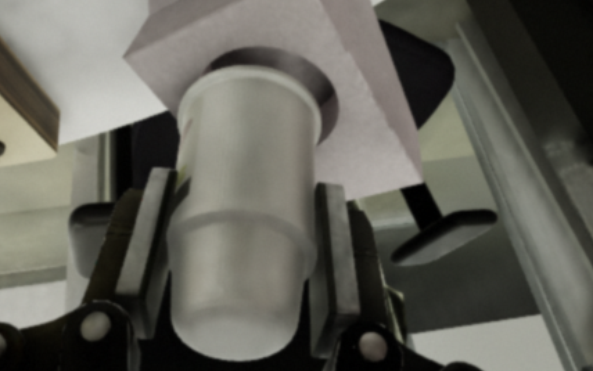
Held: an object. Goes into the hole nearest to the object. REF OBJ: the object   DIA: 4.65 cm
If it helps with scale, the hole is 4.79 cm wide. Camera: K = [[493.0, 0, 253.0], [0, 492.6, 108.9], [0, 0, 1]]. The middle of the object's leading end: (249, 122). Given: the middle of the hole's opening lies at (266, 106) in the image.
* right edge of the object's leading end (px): (318, 133)
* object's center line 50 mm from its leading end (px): (239, 254)
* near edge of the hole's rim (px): (280, 48)
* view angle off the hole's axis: 41.5°
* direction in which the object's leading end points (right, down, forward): [0.04, -0.64, 0.77]
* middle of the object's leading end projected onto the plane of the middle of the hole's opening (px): (252, 110)
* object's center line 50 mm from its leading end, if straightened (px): (215, 255)

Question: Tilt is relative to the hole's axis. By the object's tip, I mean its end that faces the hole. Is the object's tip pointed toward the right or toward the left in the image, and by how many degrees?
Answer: Toward the left, 6.7°

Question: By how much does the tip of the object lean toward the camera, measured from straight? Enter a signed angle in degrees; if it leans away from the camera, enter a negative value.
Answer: -2.5°

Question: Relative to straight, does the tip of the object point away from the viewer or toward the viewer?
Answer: away

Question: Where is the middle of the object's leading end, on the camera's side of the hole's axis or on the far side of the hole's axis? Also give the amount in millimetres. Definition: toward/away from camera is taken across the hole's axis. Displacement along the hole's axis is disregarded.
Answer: far side, 3 mm

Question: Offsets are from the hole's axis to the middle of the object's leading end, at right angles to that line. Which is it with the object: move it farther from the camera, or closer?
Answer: Move it closer to the camera, 3 mm.
